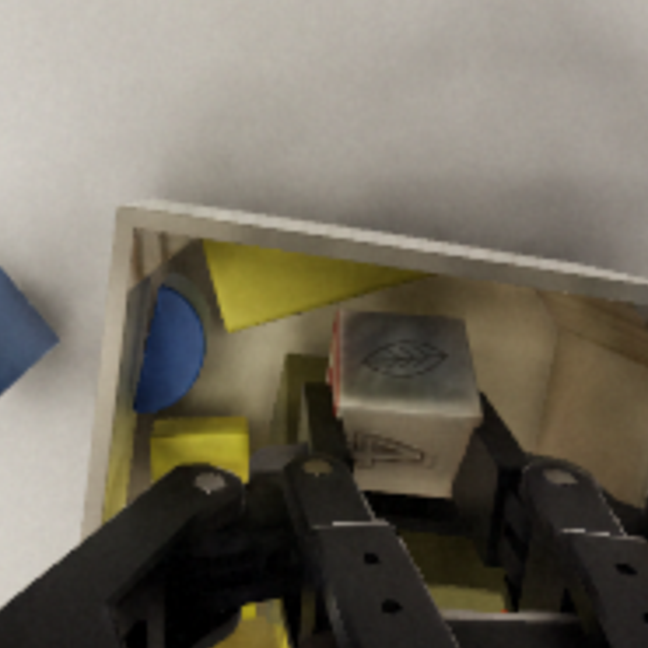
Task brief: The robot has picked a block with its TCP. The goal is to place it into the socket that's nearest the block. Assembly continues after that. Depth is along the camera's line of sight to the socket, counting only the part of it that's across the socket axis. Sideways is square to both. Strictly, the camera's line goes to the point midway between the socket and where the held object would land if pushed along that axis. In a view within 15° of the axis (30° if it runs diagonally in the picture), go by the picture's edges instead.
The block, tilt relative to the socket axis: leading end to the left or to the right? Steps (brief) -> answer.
Leading end at [383, 442]
20 mm back along its center line: [396, 387]
If it were straight, that would be at [405, 388]
The difference has a component of 8.5 px to the left
At about 4.58 px/mm, that's 8.5 / 4.58 = 1.9 mm
Its tail end leans asin(1.9 / 20) = 5° that way, so its leading end points to the right
So: right
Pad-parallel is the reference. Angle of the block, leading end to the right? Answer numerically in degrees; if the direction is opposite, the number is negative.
0
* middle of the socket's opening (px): [380, 455]
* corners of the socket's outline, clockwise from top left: [314, 397], [435, 411], [455, 522], [317, 507]
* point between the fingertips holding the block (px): [387, 423]
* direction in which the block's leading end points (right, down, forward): [-0.01, 0.75, 0.67]
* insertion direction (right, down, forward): [-0.10, 0.73, 0.68]
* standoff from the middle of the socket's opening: 4.7 mm
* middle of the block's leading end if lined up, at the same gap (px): [384, 444]
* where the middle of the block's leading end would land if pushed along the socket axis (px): [379, 453]
